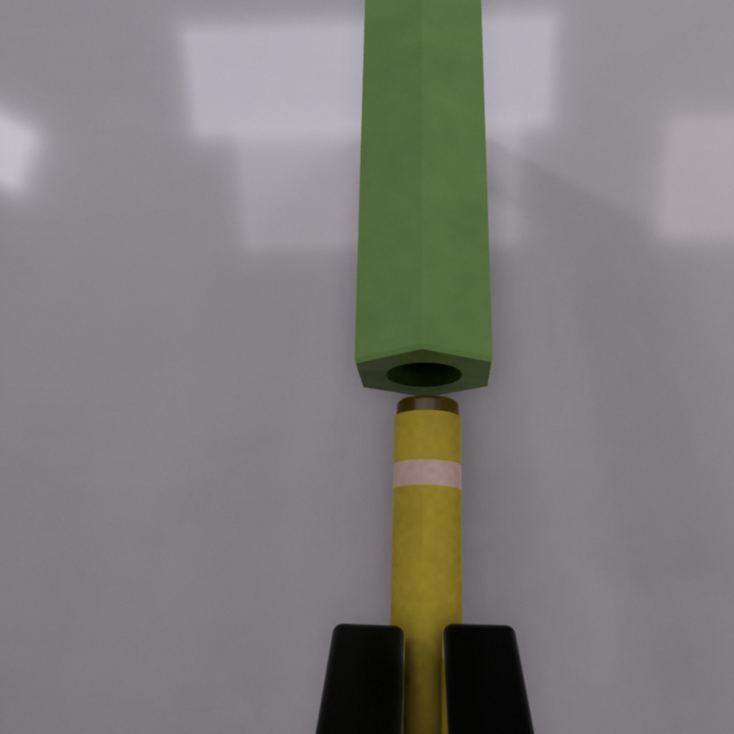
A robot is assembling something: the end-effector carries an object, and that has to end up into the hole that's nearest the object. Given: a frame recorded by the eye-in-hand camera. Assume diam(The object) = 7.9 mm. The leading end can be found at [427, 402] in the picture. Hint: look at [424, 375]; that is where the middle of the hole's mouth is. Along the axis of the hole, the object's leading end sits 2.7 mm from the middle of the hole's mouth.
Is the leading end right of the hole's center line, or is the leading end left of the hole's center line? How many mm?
0 mm

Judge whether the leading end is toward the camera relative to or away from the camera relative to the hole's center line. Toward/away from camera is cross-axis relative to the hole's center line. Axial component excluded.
away

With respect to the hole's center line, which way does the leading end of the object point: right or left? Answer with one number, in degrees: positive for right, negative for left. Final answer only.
+0.5

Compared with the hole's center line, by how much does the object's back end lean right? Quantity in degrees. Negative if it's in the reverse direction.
-0.5
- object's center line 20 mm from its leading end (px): [426, 575]
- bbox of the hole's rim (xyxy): [386, 362, 462, 386]
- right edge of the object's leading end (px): [459, 402]
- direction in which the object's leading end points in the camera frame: [0.03, -0.95, 0.31]
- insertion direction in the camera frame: [0.02, -0.94, 0.33]
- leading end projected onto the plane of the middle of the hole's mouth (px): [427, 381]
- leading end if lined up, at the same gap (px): [424, 396]
